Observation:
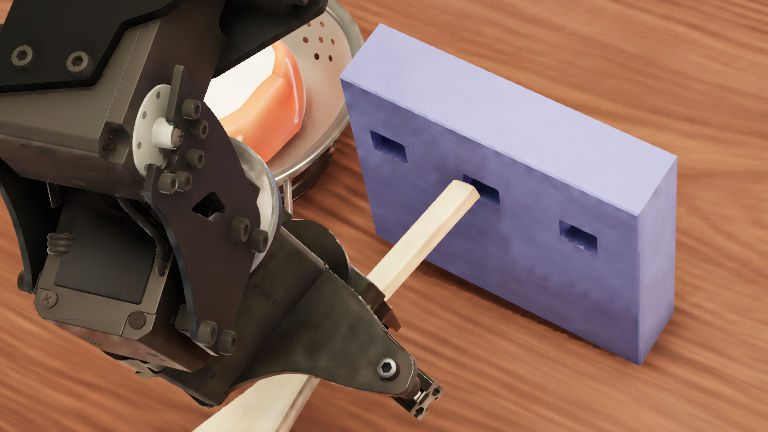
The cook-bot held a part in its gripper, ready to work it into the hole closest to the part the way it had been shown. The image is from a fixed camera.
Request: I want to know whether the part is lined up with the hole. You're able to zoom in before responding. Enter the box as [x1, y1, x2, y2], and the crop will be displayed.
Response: [380, 150, 530, 300]
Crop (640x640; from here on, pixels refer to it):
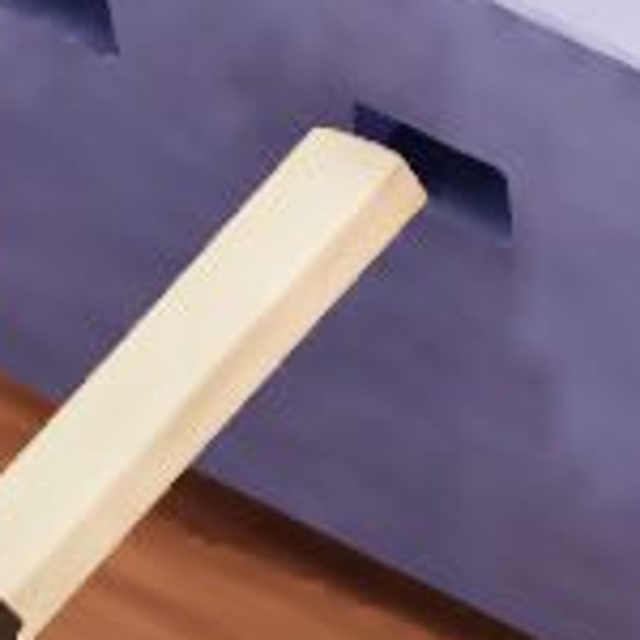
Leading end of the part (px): (381, 154)
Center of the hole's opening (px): (433, 176)
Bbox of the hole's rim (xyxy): [349, 97, 516, 254]
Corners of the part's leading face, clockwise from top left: (330, 108), (404, 154), (432, 199), (357, 154)
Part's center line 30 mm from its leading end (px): (92, 476)
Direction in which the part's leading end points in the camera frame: [0.66, -0.73, 0.20]
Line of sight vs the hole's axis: 65°
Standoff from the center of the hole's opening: 2.1 mm
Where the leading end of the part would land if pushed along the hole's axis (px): (397, 131)
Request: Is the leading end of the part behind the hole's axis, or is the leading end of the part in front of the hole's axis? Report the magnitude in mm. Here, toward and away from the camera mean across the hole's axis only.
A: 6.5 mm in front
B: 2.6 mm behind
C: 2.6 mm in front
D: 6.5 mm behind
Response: C
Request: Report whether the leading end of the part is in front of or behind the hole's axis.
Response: In front
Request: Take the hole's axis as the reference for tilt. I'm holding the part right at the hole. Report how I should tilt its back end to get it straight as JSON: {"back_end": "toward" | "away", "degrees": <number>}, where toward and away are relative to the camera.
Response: {"back_end": "toward", "degrees": 11}
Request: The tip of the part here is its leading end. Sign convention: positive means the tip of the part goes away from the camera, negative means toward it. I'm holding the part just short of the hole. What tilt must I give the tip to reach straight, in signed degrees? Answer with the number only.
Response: 11
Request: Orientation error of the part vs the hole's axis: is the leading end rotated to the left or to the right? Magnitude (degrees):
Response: Right, 6°
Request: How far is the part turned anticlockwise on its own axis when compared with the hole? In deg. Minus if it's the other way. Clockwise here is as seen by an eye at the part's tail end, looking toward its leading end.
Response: 14
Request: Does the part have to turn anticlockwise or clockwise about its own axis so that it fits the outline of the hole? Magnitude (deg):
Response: Clockwise, 14°
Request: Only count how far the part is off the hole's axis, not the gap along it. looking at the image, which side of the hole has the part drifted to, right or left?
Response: left
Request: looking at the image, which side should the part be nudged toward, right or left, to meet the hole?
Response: right
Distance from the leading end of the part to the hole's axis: 4.6 mm
